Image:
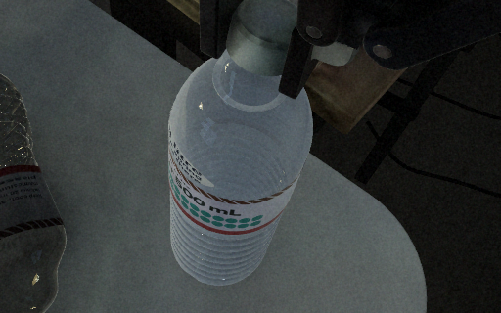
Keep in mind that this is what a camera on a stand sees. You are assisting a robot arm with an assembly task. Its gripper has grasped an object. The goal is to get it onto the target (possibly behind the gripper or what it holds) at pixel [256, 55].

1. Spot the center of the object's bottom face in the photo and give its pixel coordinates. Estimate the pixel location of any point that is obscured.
(262, 48)

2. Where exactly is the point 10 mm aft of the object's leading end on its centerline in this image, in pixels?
(269, 27)

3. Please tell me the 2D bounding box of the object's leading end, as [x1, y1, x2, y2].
[225, 22, 299, 76]

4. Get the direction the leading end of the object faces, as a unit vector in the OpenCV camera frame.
[-0.22, 0.57, 0.79]

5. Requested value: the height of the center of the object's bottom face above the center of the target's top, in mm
3.1 mm

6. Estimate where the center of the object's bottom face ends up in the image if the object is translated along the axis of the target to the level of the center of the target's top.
(261, 54)

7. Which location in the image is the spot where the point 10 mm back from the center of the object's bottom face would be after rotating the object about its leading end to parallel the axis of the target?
(267, 29)

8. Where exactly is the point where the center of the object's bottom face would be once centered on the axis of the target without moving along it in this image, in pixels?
(257, 49)

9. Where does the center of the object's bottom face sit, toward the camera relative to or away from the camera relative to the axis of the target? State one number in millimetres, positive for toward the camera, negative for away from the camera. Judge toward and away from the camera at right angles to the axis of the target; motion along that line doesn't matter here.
-1.1

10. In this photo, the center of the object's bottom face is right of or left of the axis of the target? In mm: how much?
Right, 1.7 mm

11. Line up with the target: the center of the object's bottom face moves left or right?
Left

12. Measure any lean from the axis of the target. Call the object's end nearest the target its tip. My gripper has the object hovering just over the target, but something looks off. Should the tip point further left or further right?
Further right.

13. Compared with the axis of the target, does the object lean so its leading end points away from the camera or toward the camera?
Toward

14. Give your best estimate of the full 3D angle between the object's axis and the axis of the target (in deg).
9 degrees
